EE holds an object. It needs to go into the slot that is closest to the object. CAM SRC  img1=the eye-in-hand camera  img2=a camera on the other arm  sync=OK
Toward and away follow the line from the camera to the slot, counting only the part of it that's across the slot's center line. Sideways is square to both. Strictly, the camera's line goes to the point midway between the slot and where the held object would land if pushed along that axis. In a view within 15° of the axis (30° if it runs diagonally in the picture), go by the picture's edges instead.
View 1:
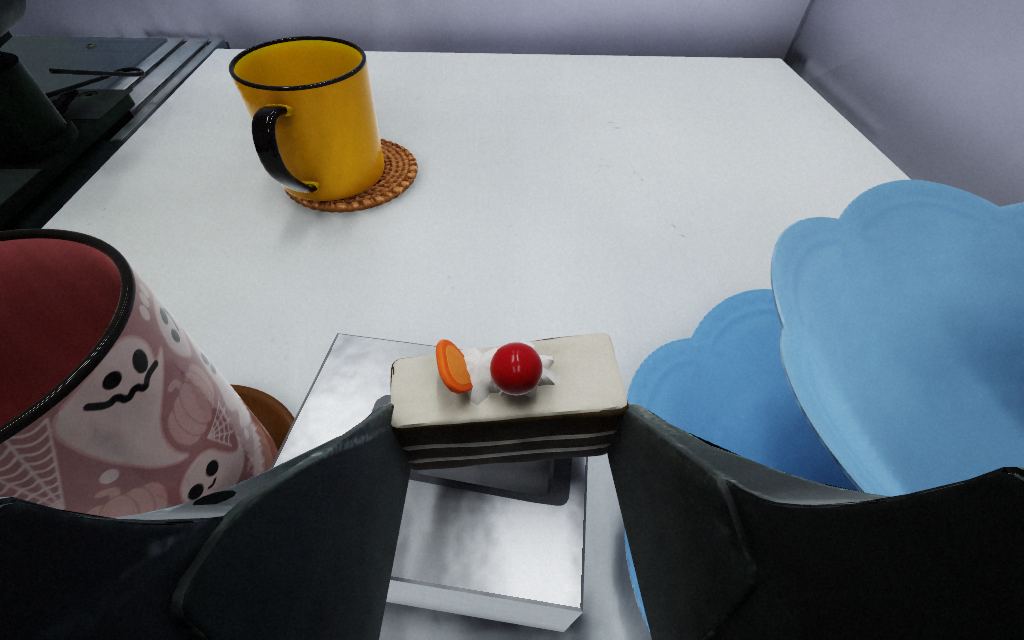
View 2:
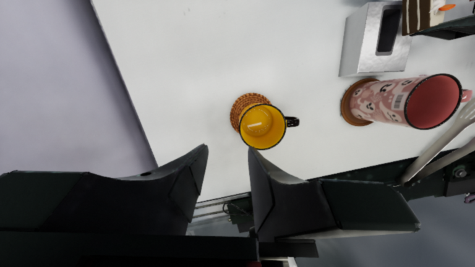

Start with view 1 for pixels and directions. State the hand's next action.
Swing the object's tail end 4.2° away from the camera, pivoting on its leading end. Turn it 14.1° clockwise, as seen from its tail end. Move the object 14.5 mm left and 6.3 mm away from the camera. Then guide it straight in.
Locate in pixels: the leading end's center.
x=506, y=428
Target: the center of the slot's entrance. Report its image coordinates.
x=467, y=444
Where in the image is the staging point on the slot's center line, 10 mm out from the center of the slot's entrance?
x=465, y=432
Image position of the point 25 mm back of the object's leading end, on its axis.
x=506, y=395
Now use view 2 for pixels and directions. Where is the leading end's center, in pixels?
x=407, y=13
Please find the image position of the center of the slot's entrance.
x=388, y=31
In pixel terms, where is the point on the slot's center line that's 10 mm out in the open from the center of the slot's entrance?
x=394, y=28
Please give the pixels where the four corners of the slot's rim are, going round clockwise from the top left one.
x=383, y=9, x=401, y=8, x=392, y=51, x=376, y=52
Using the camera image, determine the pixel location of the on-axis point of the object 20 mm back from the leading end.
x=424, y=6
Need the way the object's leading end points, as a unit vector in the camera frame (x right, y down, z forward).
[-0.09, -0.25, 0.96]
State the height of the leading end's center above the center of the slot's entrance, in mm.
24.7
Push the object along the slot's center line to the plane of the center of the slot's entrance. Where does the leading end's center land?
x=391, y=21
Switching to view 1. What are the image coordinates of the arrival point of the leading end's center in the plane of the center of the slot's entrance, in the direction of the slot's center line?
x=505, y=457
